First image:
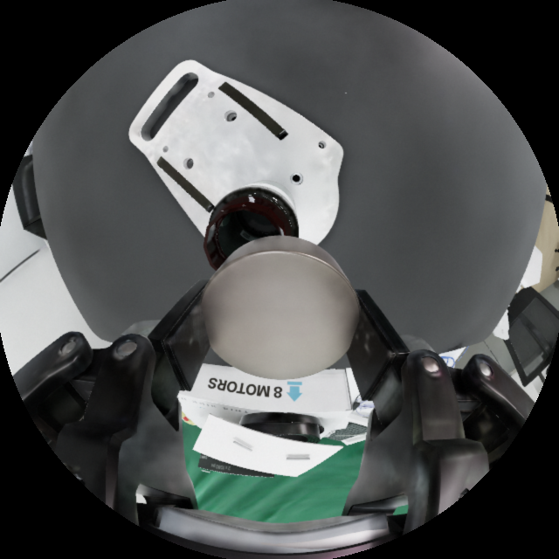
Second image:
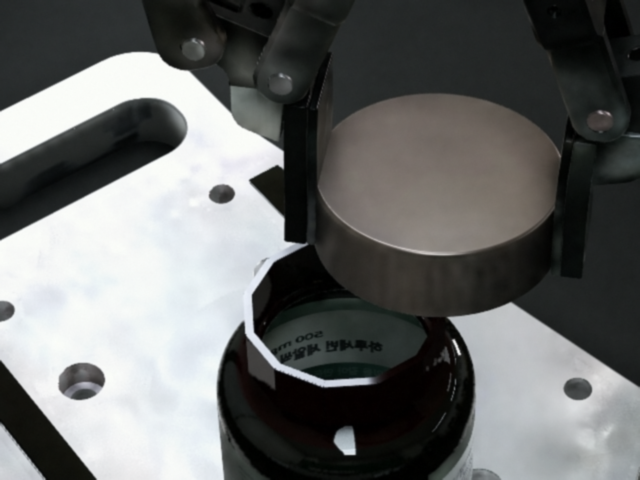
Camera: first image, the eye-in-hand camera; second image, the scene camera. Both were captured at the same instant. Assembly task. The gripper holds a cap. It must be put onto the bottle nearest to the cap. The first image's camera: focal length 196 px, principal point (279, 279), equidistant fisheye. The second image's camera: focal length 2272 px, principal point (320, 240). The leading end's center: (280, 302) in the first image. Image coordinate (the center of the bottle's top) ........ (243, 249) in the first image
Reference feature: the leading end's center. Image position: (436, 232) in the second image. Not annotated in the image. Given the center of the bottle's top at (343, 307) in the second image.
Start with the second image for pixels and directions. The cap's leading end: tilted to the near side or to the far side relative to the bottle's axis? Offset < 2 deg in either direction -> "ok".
near side

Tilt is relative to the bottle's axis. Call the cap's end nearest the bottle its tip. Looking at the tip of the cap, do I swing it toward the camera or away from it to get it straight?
Away

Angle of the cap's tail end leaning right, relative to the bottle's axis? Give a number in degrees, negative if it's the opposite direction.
1

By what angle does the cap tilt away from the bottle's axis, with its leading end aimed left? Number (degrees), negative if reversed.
1

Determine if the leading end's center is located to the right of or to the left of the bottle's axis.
right

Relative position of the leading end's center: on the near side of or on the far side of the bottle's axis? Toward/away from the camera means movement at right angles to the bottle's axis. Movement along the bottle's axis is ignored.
near side

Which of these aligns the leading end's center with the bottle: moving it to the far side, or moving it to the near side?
far side
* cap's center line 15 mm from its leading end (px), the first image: (279, 326)
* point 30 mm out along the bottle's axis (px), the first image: (229, 277)
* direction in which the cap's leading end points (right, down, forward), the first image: [0.04, -0.43, 0.90]
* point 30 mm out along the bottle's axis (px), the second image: (341, 221)
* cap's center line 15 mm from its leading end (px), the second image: (438, 180)
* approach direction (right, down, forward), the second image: [0.02, 0.67, 0.74]
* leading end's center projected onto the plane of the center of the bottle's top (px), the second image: (434, 338)
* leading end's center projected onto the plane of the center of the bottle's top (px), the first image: (283, 261)

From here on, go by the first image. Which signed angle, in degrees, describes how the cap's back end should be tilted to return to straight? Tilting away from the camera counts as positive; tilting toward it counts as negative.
+6°

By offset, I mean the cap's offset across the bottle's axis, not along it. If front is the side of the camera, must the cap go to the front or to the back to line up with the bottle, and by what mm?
To the front, 0.6 mm.

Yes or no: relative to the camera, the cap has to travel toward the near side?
Yes
